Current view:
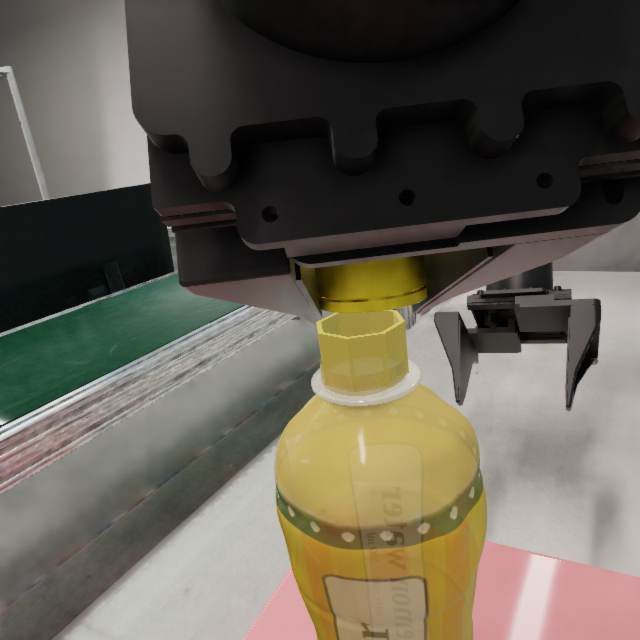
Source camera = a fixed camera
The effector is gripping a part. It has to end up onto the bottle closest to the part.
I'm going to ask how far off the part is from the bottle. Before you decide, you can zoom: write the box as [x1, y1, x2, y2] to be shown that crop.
[260, 210, 480, 430]
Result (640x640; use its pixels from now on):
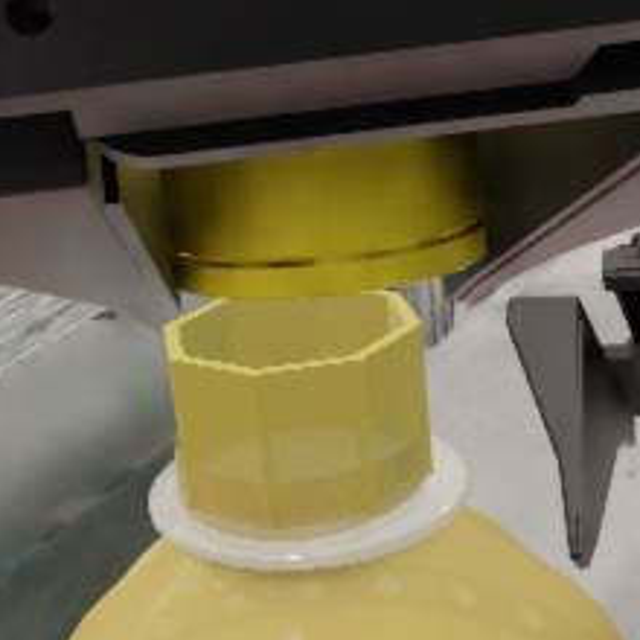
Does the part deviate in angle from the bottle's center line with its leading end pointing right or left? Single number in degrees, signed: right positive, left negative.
0
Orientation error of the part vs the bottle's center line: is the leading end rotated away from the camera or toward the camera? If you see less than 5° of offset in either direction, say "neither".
Toward
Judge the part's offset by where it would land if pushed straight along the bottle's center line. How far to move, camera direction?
4.5 mm toward the camera.
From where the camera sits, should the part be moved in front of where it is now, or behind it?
in front
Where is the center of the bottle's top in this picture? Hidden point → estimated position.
(288, 324)
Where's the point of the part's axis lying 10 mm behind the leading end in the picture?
(317, 166)
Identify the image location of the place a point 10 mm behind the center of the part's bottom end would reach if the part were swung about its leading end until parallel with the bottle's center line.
(317, 167)
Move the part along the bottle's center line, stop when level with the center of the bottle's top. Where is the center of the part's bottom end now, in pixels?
(330, 305)
